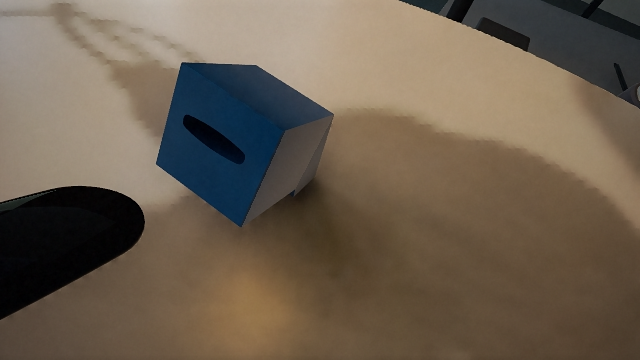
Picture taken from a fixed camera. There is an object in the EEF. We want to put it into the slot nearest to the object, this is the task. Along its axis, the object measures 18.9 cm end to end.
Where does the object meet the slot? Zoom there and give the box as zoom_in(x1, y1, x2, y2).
zoom_in(10, 0, 340, 330)
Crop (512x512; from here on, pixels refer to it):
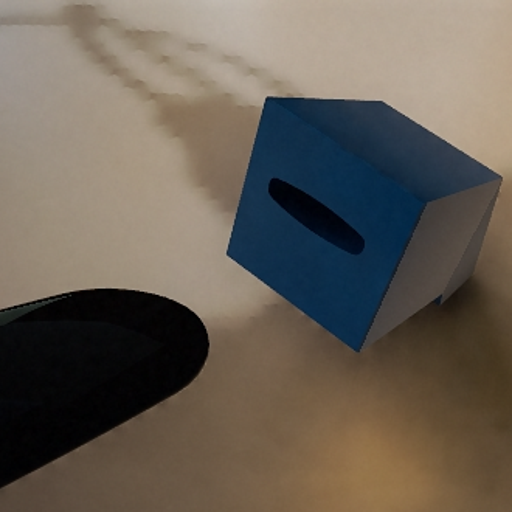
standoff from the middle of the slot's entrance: 0.027 m
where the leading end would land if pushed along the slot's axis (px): [323, 262]
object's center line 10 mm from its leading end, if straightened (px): [113, 346]

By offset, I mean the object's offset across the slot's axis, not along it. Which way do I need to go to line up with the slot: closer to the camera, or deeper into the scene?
Closer to the camera.

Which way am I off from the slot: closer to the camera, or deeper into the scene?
Deeper into the scene.
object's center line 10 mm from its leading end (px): [114, 346]
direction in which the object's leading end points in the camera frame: [0.36, -0.29, 0.88]

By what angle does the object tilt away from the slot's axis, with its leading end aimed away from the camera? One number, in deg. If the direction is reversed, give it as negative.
1
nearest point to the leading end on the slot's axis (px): [173, 254]
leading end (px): [190, 315]
